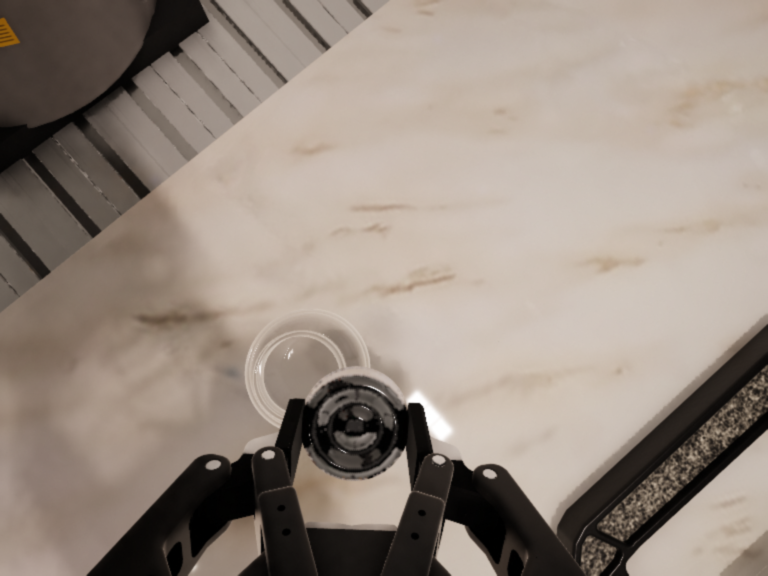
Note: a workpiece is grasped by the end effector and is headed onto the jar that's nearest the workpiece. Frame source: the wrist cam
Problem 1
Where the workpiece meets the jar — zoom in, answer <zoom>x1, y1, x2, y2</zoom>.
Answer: <zoom>170, 210, 500, 540</zoom>
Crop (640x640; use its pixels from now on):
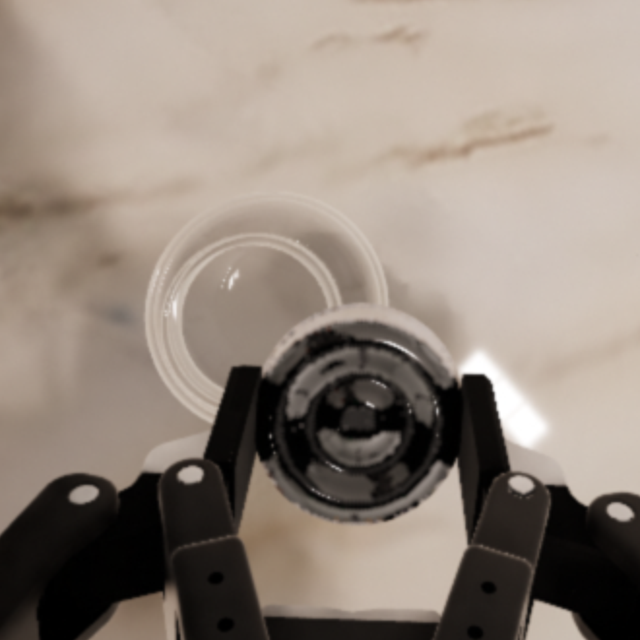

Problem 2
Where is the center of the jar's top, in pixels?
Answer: [249, 325]

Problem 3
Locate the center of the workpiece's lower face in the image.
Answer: [359, 403]

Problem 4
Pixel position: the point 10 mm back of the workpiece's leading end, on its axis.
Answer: [359, 418]

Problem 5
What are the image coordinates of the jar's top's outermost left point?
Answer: [158, 325]

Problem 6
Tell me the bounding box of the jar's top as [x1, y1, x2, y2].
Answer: [159, 236, 338, 416]

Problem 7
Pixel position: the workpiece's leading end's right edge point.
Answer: [461, 402]

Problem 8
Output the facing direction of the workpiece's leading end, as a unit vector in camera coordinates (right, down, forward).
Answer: [-0.06, -0.05, 1.00]

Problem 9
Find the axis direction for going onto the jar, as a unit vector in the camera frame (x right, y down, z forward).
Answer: [-0.06, 0.10, 0.99]

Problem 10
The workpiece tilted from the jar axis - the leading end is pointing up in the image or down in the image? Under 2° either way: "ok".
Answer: Up

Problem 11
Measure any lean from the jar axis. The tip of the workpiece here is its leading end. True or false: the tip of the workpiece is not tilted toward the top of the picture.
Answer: False

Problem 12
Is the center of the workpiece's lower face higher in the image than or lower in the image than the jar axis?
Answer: Lower
